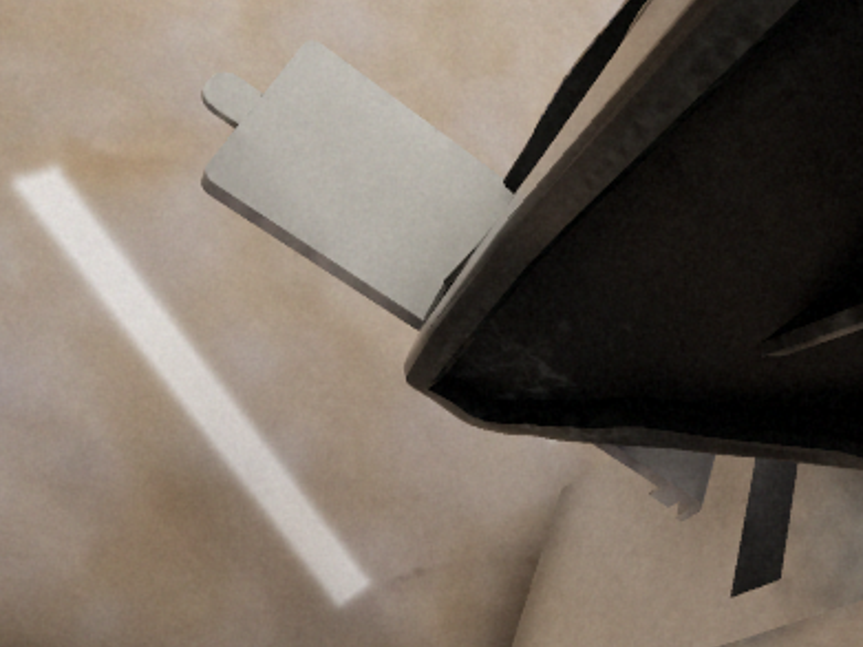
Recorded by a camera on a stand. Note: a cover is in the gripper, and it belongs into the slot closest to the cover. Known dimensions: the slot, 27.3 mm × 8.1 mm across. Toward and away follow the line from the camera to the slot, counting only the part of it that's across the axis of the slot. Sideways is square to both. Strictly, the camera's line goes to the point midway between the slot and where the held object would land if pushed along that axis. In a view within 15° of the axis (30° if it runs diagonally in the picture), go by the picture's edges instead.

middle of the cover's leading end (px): (716, 437)
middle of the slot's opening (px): (770, 495)
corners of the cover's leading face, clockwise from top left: (723, 374), (747, 357), (708, 508), (682, 522)
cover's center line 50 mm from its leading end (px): (350, 184)
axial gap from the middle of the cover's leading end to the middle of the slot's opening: 9.6 mm
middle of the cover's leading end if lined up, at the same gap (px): (715, 455)
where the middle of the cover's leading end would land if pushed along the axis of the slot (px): (770, 477)
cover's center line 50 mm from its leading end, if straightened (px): (361, 167)
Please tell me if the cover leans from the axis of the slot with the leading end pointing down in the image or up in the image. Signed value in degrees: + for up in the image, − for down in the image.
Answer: 2
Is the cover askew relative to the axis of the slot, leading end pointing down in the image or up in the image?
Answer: up
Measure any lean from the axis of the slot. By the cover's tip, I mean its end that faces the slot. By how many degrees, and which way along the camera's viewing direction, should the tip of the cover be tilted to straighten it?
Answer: 5° away from the camera
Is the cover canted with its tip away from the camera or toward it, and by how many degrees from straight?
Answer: Tip toward the camera, 5°
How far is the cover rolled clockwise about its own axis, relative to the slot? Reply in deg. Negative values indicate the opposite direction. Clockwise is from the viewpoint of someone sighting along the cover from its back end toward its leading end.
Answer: 2
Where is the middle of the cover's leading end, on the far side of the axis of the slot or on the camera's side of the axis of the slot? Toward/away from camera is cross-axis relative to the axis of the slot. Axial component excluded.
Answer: far side
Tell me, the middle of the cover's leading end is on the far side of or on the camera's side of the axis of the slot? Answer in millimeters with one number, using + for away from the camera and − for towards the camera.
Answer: 2.6
